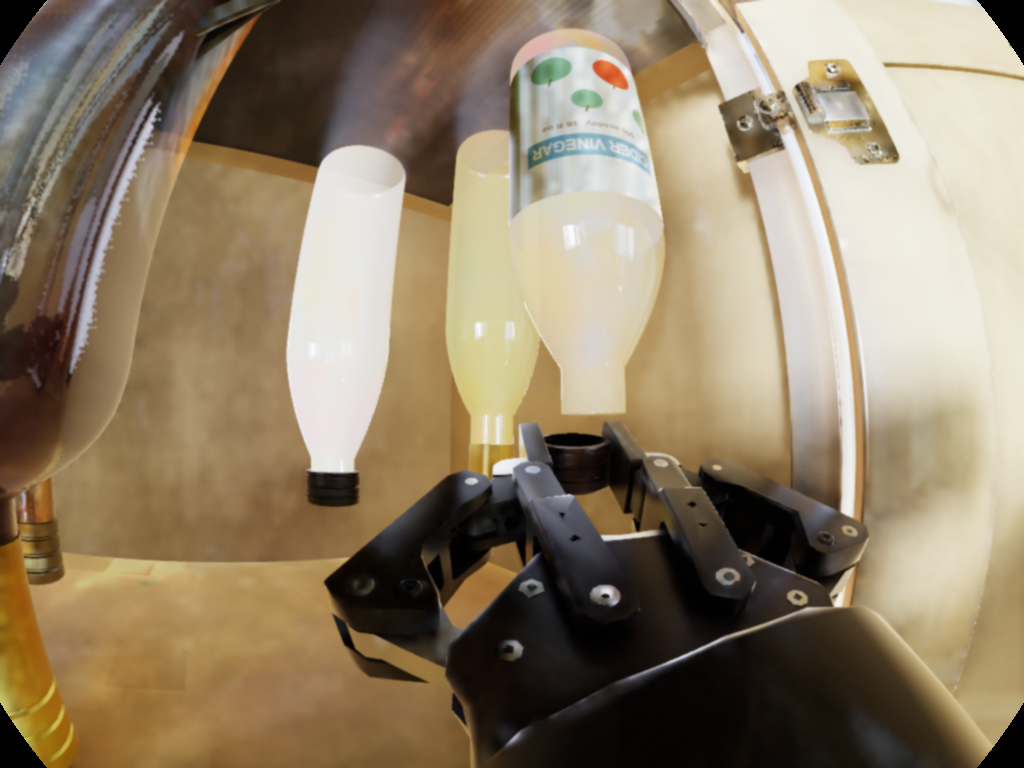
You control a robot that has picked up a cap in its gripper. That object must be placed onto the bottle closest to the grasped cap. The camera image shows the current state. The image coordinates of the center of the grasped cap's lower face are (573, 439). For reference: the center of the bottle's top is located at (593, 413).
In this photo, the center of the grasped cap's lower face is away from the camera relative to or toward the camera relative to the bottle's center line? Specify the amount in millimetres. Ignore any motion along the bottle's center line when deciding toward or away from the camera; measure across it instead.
Hard to tell from this view: somewhere between 2 mm toward and 22 mm away. A closer look or another angle would help.
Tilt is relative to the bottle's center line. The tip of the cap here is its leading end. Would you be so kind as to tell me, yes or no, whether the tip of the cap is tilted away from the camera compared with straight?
No
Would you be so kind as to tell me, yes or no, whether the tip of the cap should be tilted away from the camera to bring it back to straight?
Yes
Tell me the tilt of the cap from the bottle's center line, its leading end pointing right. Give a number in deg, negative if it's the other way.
1
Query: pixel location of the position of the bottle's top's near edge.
(594, 411)
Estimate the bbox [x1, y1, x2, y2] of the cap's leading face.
[535, 432, 611, 448]
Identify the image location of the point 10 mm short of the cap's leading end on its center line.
(572, 464)
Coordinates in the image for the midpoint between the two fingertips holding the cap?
(569, 444)
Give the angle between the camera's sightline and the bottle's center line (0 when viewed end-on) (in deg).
86 degrees
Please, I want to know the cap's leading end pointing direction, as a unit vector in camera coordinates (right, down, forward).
[-0.01, -1.00, -0.08]
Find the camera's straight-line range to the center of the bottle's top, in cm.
16.1 cm
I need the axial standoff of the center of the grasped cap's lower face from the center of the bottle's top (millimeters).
10 mm
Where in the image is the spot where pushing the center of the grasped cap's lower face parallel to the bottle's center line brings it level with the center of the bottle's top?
(573, 414)
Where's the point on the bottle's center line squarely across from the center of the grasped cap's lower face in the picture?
(593, 439)
